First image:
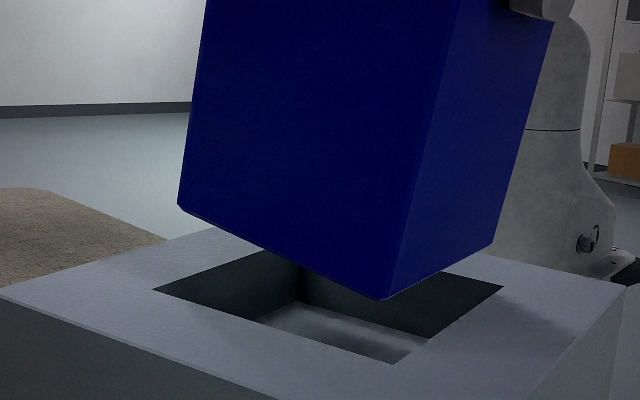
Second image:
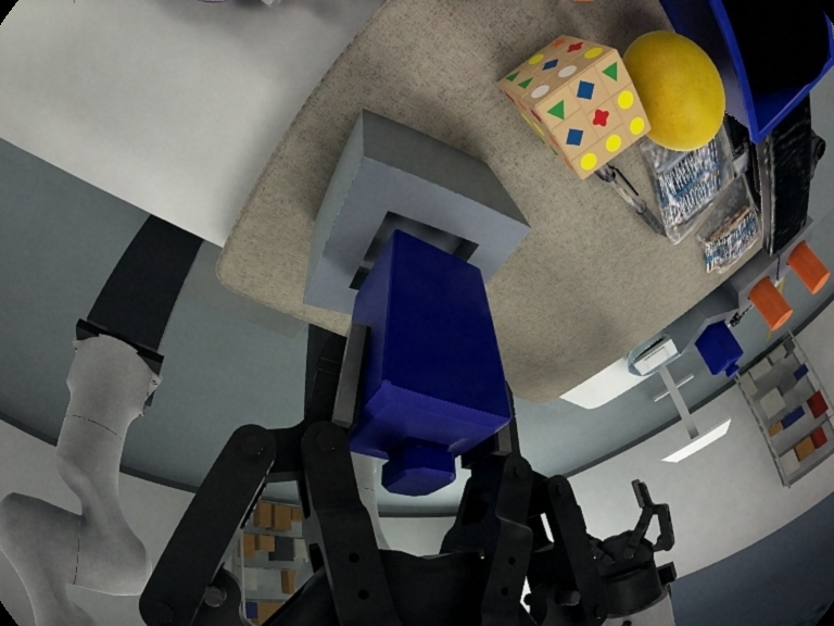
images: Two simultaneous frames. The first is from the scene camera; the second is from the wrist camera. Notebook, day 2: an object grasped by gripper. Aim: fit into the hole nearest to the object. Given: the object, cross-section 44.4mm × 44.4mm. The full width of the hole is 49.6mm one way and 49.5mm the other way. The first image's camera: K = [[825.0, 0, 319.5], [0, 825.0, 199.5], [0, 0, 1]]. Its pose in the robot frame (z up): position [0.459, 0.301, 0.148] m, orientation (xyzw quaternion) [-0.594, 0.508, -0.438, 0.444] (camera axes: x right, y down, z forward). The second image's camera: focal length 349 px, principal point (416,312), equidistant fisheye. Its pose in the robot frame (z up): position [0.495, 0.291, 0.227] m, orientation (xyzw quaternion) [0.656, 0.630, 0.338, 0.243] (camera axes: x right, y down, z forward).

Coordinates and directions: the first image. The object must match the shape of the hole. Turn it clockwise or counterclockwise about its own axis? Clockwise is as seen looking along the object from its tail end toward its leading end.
Counterclockwise
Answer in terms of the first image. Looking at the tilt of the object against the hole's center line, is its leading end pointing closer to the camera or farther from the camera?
Farther
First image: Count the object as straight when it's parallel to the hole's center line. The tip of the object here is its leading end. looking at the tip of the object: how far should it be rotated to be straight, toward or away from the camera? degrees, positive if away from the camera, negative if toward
-6°
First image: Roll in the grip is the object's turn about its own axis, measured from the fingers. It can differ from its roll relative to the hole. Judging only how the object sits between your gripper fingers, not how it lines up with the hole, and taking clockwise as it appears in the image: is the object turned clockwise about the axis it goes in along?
Yes
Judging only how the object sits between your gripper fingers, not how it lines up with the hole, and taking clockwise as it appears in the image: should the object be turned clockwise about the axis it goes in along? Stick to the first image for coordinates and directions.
No
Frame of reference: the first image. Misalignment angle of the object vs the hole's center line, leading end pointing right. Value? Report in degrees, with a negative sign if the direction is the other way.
-7
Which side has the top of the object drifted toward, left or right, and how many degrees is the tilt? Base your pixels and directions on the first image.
Right, 7°
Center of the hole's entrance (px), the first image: (336,288)
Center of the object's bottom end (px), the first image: (340,228)
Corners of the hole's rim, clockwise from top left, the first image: (149,289), (299,237), (505,286), (393,365)
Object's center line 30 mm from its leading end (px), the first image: (374,71)
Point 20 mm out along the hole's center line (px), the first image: (344,185)
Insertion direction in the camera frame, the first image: [-0.07, 0.97, 0.22]
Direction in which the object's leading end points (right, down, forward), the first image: [-0.19, 0.93, 0.32]
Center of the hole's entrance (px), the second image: (412,266)
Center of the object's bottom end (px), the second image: (416,282)
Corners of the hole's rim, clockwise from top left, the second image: (387,210), (480,244), (431,309), (348,287)
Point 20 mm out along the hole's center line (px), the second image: (418,294)
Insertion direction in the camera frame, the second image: [-0.14, -0.74, 0.65]
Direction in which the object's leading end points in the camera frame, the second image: [-0.01, -0.69, 0.73]
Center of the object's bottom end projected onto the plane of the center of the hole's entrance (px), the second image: (412,266)
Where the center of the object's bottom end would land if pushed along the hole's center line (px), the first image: (335,287)
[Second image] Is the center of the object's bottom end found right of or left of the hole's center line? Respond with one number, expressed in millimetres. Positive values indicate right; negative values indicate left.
0
